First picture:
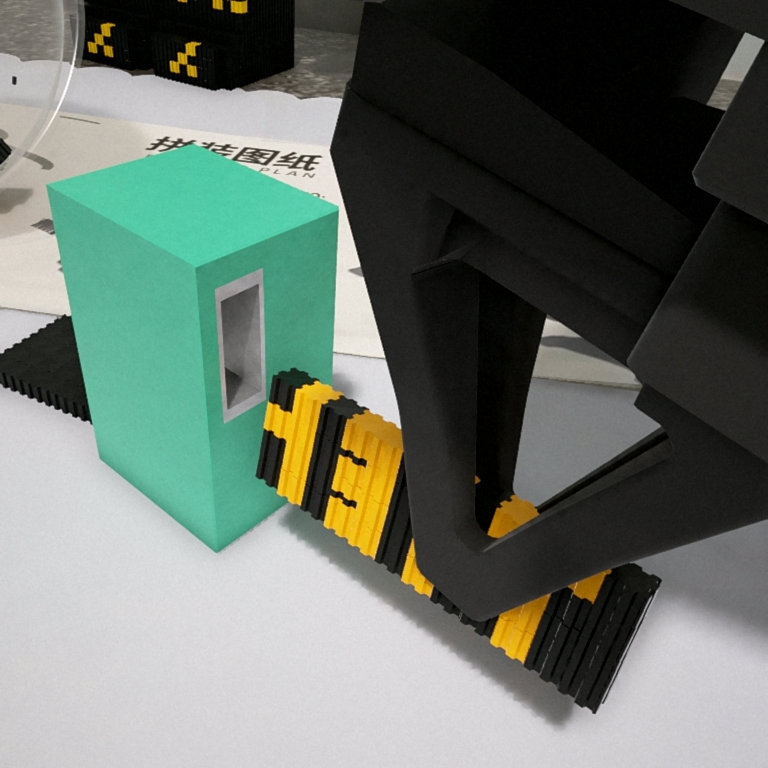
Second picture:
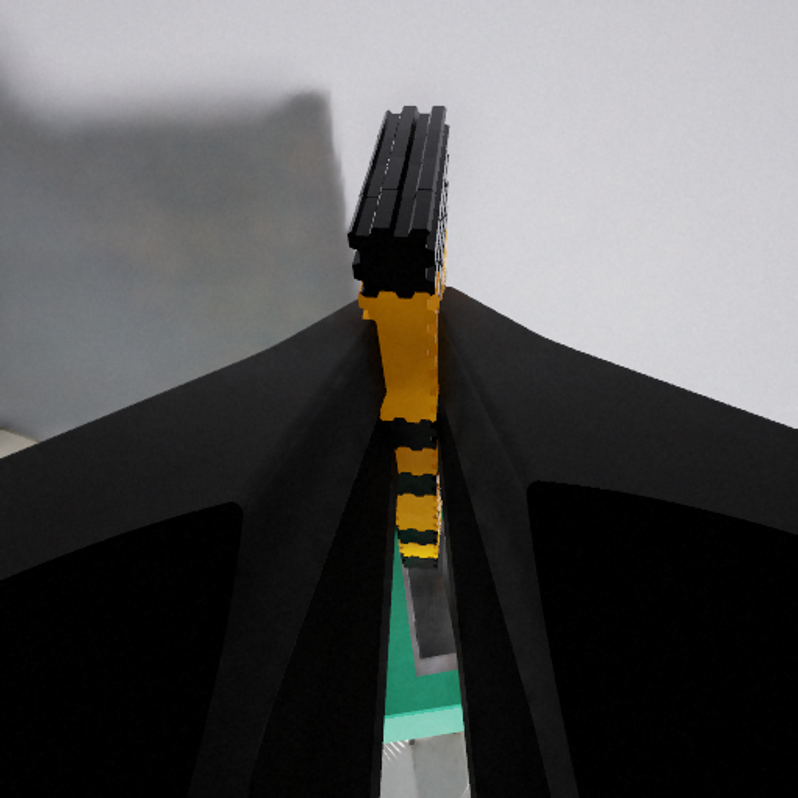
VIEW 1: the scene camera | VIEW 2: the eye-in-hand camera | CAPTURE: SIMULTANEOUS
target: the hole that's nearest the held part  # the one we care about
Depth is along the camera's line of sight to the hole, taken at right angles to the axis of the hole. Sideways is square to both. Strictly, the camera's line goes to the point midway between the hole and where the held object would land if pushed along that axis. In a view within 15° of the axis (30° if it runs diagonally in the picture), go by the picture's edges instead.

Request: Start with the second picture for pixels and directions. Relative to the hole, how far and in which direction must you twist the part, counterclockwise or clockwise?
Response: Twist it 14° counterclockwise.
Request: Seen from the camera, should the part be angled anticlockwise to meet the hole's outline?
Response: Yes
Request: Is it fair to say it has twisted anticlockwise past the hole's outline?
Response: No
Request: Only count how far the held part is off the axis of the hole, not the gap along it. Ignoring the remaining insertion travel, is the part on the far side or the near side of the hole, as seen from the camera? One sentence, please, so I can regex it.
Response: It is on the far side.
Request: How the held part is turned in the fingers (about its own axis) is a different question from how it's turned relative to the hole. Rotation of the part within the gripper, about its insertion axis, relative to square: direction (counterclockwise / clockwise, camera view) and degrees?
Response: clockwise, 6°
